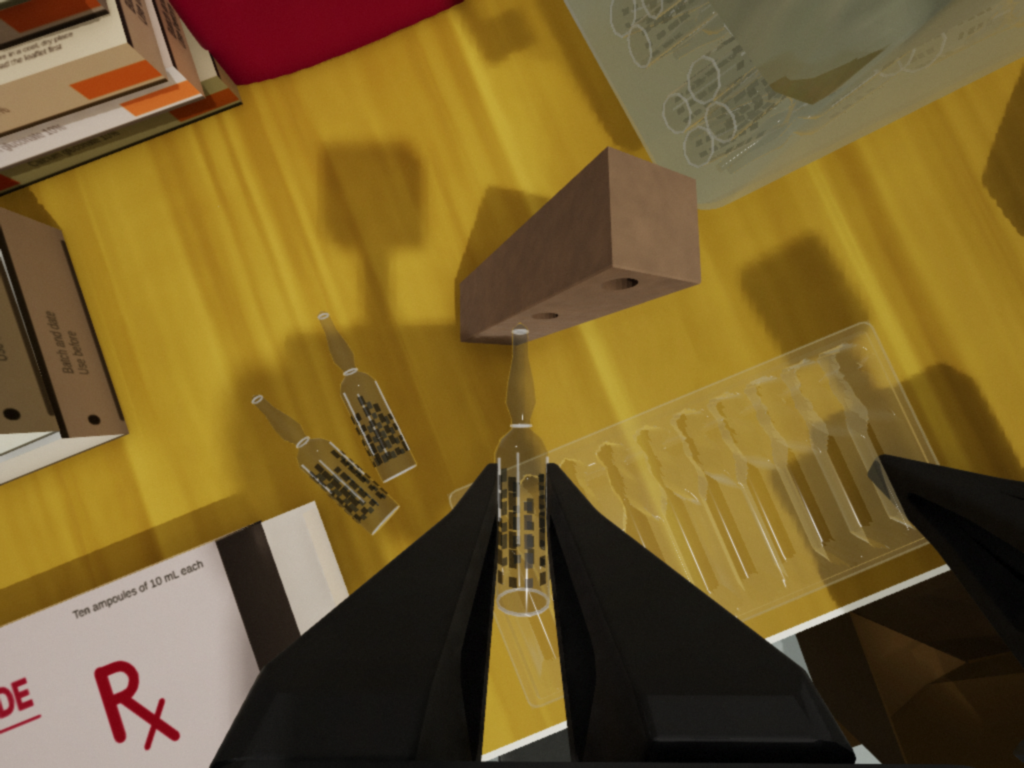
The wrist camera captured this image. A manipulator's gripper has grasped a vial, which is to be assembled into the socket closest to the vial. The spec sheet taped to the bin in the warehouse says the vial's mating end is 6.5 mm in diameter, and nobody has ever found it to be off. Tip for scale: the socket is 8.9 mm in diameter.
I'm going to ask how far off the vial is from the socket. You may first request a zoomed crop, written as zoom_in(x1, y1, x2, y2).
zoom_in(440, 250, 590, 400)
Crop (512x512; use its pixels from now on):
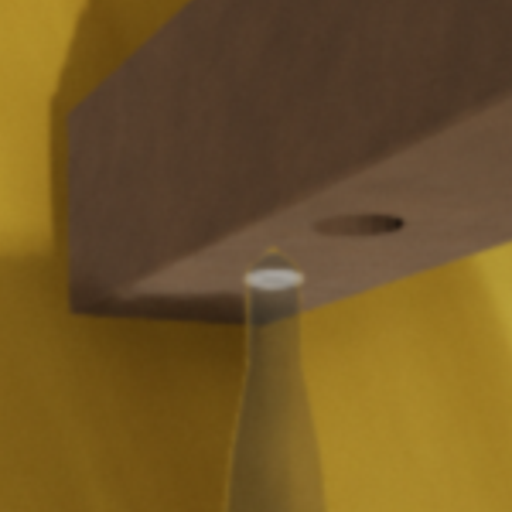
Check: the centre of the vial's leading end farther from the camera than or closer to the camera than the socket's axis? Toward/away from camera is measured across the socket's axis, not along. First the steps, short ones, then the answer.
Leading end at (273, 246), socket at (357, 225)
Gap along the axis ≈ 2.9 mm
Pushed straight in, it lands at (272, 215)
Its miss has a component of 13.6 px closer to the camera
Scale that way ≈ 2.62 px/mm
Offset = 13.6 / 2.62 = 5.2 mm
Answer: closer
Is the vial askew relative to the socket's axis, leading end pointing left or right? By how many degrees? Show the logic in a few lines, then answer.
Leading end at (273, 246)
20 mm back along its center line: (275, 465)
If it were straight, that would be at (278, 465)
The difference has a component of 2.9 px left
At about 11.09 px/mm, that's 2.9 / 11.09 = 0.3 mm
Its back end leans asin(0.3 / 20) = 1° that way, so its leading end points right
Answer: right, 1°
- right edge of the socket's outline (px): (404, 224)
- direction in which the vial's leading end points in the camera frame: [-0.01, -1.00, 0.07]
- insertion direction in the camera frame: [-0.02, -1.00, 0.06]
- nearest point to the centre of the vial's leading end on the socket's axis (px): (358, 256)
